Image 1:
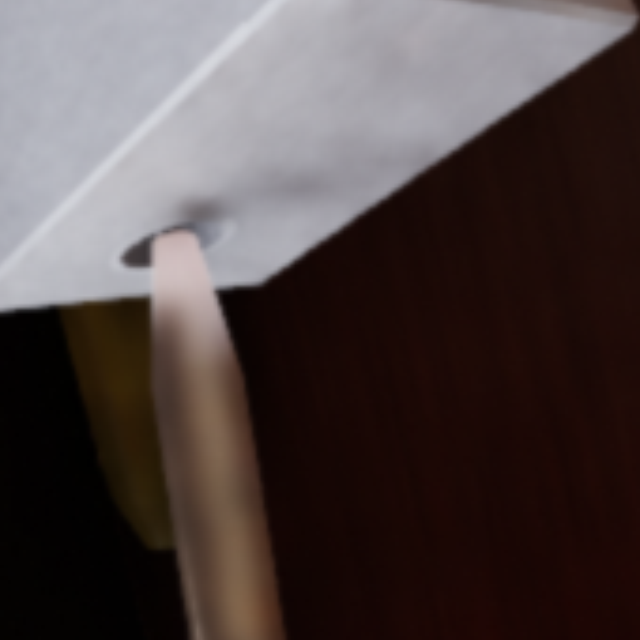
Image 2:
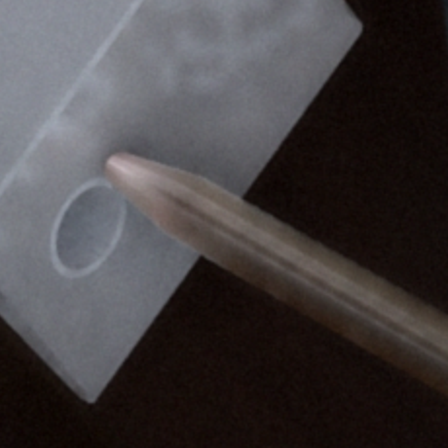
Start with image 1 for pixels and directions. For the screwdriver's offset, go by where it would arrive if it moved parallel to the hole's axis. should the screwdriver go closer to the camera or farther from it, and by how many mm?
farther from the camera, 6 mm
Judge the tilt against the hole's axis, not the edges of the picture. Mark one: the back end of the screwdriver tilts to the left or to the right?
left
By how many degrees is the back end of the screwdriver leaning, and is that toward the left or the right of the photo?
8°, toward the left.
